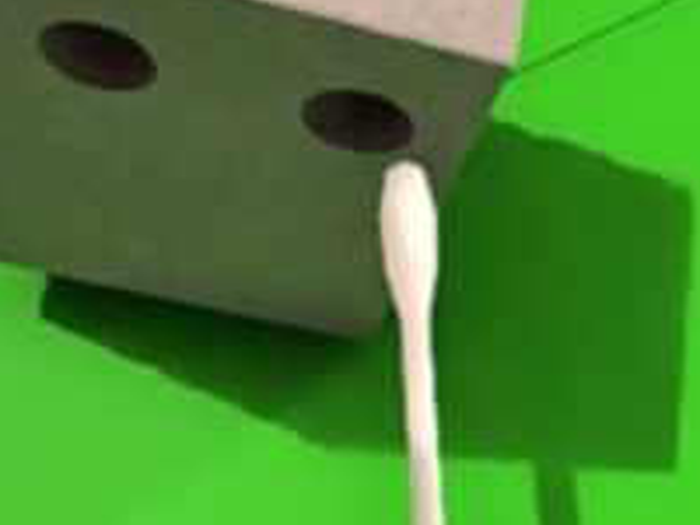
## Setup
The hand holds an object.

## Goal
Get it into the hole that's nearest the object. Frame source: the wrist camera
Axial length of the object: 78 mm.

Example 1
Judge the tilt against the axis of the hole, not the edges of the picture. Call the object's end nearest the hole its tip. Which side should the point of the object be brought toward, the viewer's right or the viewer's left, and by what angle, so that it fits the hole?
The viewer's right, 11°

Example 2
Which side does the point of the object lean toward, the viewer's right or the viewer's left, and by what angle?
The viewer's left, 11°

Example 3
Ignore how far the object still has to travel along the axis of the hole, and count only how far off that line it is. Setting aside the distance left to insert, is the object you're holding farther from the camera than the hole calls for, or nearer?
Farther

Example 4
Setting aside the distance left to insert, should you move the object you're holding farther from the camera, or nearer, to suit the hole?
Nearer

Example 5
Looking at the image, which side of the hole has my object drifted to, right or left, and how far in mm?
Right, 4.7 mm
